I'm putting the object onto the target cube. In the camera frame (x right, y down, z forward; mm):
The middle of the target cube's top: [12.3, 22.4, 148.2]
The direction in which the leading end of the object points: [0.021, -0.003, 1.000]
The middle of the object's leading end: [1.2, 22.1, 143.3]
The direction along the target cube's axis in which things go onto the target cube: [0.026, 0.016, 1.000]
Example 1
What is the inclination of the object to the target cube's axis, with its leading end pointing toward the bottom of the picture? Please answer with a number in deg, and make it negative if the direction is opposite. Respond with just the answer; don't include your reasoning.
-1
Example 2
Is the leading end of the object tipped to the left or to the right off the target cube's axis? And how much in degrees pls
0°
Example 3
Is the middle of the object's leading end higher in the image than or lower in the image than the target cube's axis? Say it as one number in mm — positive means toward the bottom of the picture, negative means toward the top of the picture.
-0.3
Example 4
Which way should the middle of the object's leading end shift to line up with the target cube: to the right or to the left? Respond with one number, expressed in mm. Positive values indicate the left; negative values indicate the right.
-10.9
